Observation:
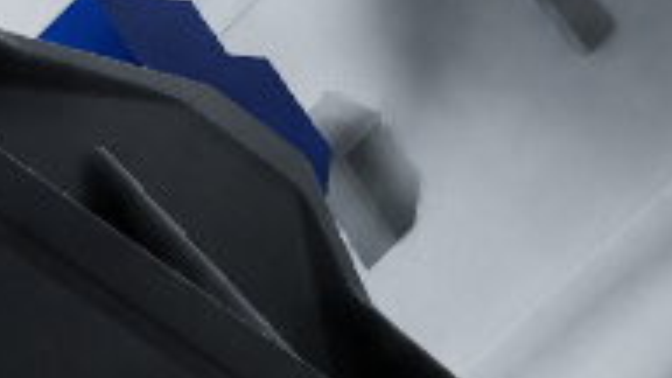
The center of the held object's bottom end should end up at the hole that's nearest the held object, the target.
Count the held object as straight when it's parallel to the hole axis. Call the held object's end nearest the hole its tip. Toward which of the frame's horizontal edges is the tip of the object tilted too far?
Toward the top edge
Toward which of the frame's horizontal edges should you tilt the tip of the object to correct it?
Toward the bottom edge
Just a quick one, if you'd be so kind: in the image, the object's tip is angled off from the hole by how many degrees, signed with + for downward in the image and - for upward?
-9°
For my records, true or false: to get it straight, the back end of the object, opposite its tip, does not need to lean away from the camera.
False
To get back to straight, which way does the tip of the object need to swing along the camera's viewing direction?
Toward the camera
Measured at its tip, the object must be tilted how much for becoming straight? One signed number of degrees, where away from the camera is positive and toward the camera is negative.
-12°
